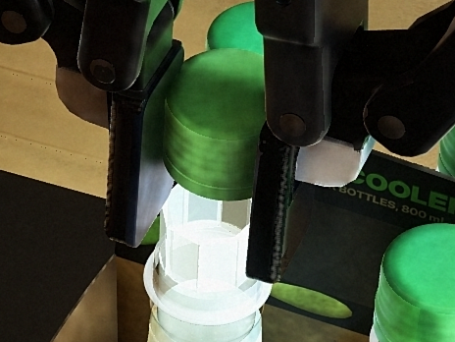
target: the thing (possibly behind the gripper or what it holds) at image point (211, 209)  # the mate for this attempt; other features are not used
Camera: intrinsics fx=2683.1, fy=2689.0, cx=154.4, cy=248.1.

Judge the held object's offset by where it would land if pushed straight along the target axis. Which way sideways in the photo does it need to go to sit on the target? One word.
left
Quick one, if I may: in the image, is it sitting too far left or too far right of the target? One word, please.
right
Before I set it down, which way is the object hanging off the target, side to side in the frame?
Right
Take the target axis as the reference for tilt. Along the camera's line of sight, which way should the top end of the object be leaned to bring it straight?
Away from the camera
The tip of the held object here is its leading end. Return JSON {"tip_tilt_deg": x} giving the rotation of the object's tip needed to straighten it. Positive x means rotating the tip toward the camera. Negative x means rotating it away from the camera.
{"tip_tilt_deg": 3}
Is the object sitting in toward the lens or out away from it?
out
